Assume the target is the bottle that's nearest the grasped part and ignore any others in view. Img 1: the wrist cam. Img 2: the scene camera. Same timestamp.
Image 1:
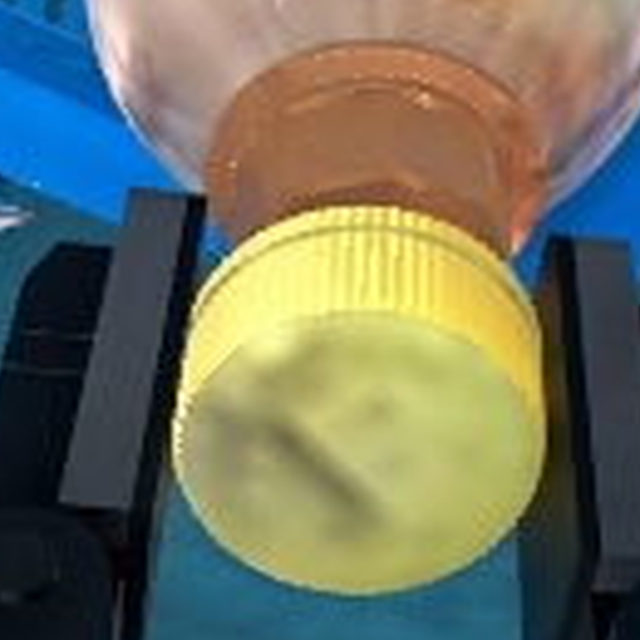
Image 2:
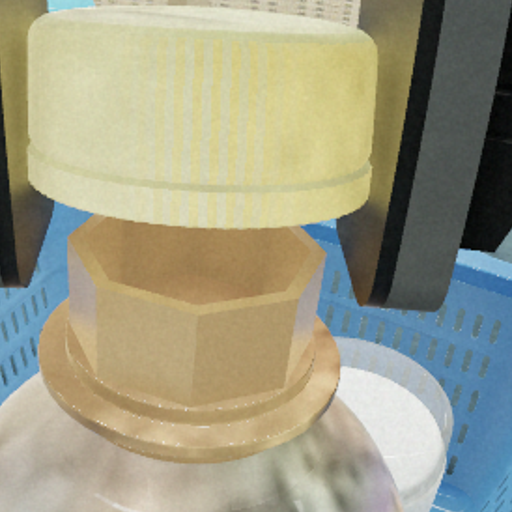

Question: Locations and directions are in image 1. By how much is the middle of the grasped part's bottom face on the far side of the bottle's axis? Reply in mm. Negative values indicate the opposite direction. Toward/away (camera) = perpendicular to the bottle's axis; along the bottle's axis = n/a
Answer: 1.9
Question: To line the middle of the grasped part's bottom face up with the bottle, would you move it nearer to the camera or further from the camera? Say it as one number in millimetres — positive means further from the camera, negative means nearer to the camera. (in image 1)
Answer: -1.9
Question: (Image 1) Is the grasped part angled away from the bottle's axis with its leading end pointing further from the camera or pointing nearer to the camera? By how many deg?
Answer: Further, 9 deg
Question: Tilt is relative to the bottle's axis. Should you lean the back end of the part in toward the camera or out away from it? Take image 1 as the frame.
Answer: away
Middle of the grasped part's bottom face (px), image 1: (363, 356)
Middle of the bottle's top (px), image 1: (371, 275)
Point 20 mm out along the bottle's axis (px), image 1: (368, 445)
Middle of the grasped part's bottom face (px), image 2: (198, 174)
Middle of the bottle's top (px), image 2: (196, 243)
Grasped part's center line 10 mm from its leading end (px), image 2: (204, 64)
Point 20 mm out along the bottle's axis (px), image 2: (211, 42)
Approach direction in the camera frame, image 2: [-0.03, 0.76, 0.65]
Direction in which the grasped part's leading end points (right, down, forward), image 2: [-0.02, 0.85, 0.52]
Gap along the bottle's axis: 8.1 mm
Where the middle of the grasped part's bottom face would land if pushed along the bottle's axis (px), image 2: (193, 252)
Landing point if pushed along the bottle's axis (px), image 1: (364, 290)
